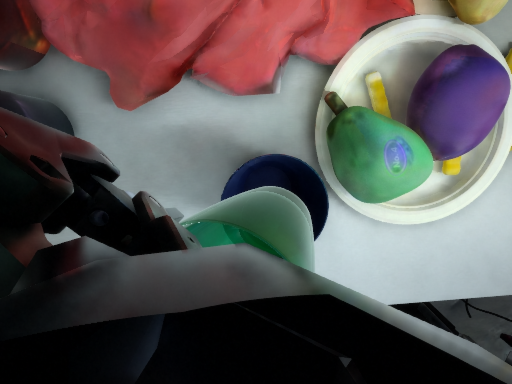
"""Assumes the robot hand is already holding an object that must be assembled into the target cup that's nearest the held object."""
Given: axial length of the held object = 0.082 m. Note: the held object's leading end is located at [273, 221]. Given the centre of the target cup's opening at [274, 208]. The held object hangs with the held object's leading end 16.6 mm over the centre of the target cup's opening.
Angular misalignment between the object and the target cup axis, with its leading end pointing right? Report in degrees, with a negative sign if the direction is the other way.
22.3

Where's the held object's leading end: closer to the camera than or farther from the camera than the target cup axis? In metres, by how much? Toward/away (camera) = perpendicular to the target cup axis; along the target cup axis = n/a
Farther, 0.0034 m

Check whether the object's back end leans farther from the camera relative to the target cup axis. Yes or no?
Yes

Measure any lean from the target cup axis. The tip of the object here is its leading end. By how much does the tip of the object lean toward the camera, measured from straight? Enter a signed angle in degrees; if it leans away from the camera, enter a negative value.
3.5°

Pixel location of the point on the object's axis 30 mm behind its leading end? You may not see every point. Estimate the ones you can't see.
[260, 243]

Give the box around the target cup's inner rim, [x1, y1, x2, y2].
[222, 156, 326, 258]

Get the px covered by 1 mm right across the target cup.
1.4

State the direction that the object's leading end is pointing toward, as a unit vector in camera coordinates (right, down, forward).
[0.31, -0.36, 0.88]

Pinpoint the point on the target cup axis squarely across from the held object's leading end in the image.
[277, 215]

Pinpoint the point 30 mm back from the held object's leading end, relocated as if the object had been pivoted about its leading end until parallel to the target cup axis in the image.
[278, 236]

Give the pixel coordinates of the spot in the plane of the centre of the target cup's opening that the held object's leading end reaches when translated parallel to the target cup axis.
[271, 214]
